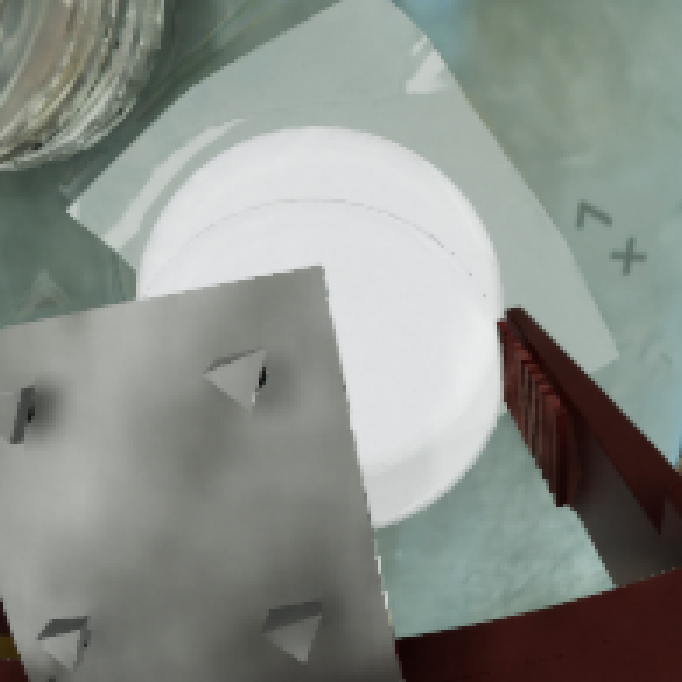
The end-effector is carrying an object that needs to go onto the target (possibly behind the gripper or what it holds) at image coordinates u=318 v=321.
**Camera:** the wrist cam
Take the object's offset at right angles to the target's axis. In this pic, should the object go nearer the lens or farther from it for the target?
Nearer
